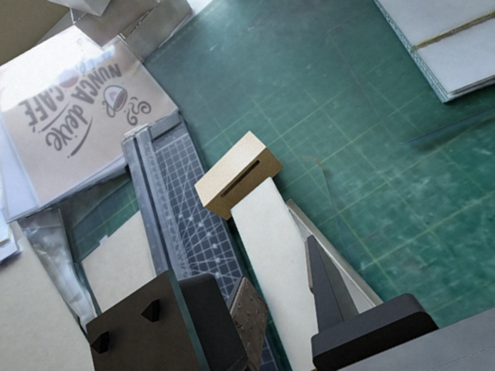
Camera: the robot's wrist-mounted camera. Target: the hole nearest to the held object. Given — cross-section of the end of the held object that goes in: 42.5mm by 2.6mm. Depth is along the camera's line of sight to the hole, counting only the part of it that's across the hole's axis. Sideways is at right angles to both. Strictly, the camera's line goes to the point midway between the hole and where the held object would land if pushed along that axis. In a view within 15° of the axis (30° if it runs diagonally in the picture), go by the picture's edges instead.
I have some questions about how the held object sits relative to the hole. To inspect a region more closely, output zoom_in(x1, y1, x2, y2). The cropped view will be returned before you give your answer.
zoom_in(150, 110, 410, 370)
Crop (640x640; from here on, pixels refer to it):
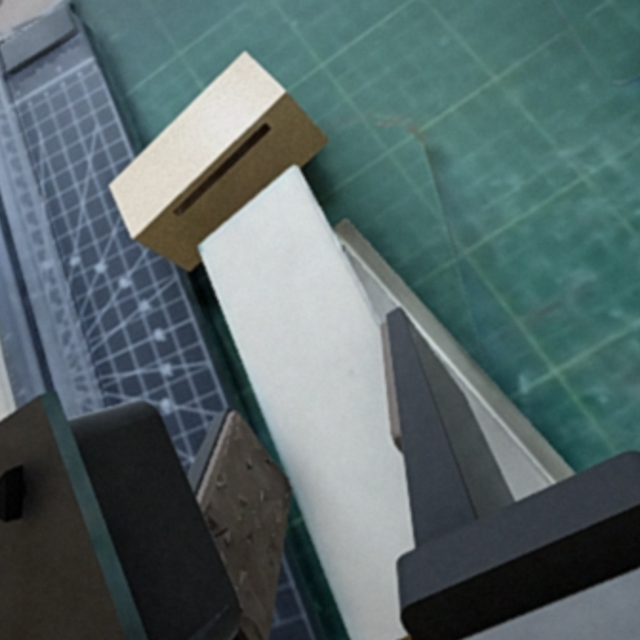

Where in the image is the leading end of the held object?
[244, 206]

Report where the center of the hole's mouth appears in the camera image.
[221, 170]

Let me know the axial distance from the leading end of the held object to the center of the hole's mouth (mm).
23.6

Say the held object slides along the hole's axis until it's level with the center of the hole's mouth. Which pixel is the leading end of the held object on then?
[215, 165]

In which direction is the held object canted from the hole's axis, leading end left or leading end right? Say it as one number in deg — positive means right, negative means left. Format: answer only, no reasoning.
8.7

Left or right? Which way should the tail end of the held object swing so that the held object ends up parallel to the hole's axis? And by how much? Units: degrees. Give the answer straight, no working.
8.7° right

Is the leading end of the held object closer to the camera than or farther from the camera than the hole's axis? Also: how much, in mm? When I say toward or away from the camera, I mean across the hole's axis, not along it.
3.3 mm closer

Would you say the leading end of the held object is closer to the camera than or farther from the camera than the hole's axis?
Closer

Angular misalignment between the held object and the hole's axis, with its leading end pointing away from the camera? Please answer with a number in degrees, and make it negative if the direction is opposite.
-12.2

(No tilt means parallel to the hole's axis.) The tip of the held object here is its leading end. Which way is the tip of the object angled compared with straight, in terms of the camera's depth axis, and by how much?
Toward the camera, 12.2°

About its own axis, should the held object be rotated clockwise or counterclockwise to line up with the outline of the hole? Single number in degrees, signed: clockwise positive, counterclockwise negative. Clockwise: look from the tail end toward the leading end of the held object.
11.9

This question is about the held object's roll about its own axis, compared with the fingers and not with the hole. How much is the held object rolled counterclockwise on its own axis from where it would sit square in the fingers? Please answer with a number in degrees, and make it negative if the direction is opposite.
11.3

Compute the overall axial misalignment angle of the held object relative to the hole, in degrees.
15.0
